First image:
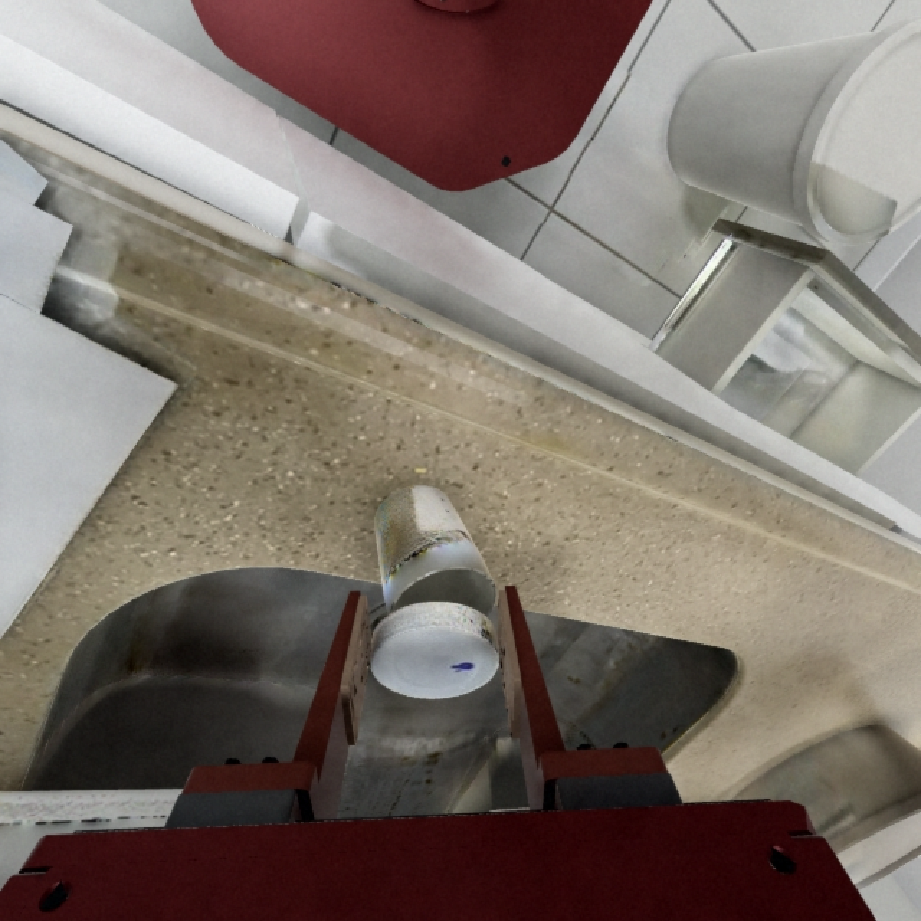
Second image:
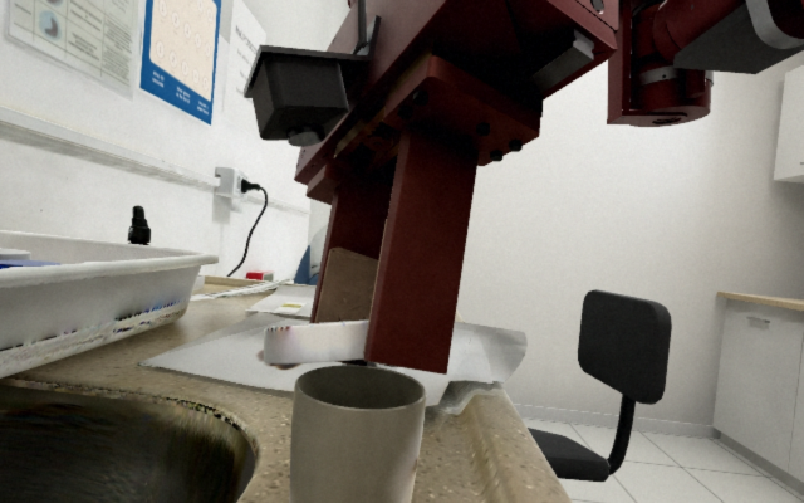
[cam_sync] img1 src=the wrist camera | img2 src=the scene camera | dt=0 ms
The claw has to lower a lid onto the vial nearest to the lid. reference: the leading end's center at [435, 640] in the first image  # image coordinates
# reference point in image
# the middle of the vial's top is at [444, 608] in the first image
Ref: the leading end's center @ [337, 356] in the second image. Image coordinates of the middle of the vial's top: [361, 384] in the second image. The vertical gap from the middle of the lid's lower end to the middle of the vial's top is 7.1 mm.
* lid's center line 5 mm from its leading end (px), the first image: [435, 653]
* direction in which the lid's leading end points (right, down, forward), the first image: [-0.04, -0.61, 0.79]
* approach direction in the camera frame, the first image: [-0.28, -0.55, 0.79]
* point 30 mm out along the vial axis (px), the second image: [371, 284]
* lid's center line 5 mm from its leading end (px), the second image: [337, 339]
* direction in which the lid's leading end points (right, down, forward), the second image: [0.06, 0.98, -0.17]
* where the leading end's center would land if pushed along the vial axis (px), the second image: [335, 379]
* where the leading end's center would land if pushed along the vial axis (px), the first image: [430, 623]
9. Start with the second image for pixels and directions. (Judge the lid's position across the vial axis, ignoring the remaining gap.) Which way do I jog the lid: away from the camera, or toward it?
toward
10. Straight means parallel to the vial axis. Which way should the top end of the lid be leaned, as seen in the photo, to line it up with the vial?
Right
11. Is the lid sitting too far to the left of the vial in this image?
Yes
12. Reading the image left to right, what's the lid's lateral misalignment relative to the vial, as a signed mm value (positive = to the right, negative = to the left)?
-7.9 mm
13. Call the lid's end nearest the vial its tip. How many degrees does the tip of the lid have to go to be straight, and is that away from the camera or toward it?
12°, away from the camera
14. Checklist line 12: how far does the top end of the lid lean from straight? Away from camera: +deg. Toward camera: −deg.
12°
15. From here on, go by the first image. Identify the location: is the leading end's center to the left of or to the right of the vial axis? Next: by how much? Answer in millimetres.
left, 6.4 mm
